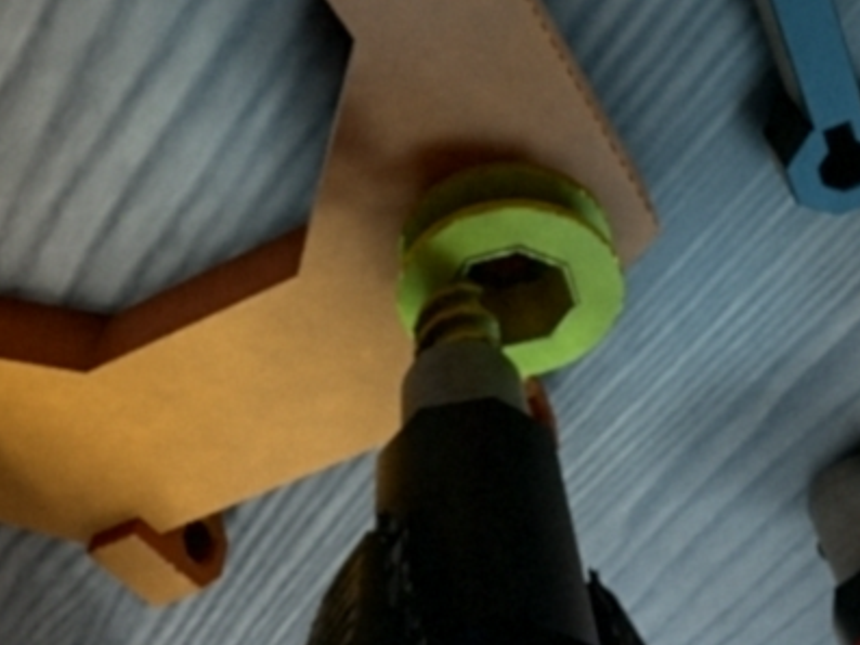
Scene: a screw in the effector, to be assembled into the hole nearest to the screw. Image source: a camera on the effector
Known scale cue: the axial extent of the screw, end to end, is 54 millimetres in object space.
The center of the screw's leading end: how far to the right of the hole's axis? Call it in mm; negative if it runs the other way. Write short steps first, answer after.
Leading end at [454, 311], hole at [510, 300]
Gap along the axis ≈ 2.2 mm
Pushed straight in, it lands at [453, 300]
Its miss has a component of 56.9 px to the left
Scale that way ≈ 6.71 px/mm
Offset = 56.9 / 6.71 = 8.5 mm
Final answer: -8.5

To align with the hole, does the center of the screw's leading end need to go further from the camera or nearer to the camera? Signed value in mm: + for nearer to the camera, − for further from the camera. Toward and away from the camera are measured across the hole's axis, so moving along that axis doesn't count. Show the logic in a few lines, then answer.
Leading end at [454, 311], hole at [510, 300]
Gap along the axis ≈ 2.2 mm
Pushed straight in, it lands at [453, 300]
Its miss has a component of 4.5 px nearer to the camera
Scale that way ≈ 4.98 px/mm
Offset = 4.5 / 4.98 = 0.9 mm
Final answer: -0.9

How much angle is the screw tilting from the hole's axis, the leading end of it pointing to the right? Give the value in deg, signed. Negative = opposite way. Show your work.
Leading end at [454, 311]
30 mm back along its center line: [470, 482]
If it were straight, that would be at [460, 501]
The difference has a component of 12.0 px to the right
At about 8.67 px/mm, that's 12.0 / 8.67 = 1.4 mm
Its back end leans asin(1.4 / 30) = 3° that way, so its leading end points to the left
Final answer: -3

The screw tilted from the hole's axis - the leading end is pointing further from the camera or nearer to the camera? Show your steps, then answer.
If it were straight, the screw would be seen about 45° from end-on
It's seen about 39° from end-on
Its back end leans 45 - 39 = 6° nearer to the camera, so its leading end points further from the camera
Final answer: further
